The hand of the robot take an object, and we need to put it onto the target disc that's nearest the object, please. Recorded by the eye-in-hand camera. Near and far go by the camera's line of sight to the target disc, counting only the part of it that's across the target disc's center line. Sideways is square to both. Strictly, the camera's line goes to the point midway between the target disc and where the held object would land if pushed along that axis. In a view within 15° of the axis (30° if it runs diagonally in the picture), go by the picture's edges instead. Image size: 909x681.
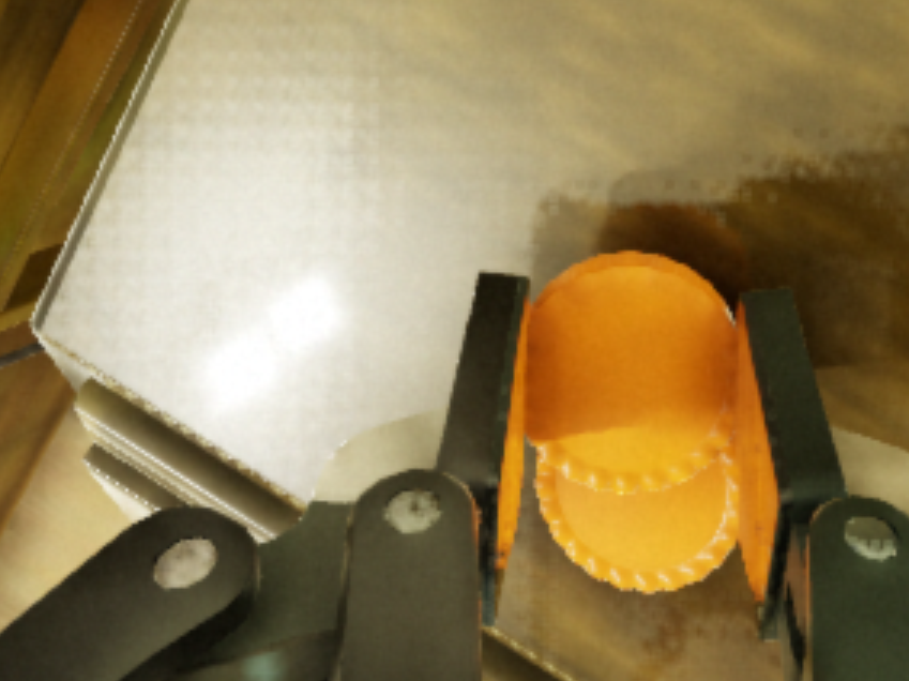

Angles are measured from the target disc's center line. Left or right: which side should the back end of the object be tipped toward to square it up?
Left

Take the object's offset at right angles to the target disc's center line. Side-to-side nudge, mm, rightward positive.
8.0 mm

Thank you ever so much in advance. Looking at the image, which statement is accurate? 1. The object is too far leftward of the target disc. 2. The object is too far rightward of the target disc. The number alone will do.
1

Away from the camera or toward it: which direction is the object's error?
Toward the camera.
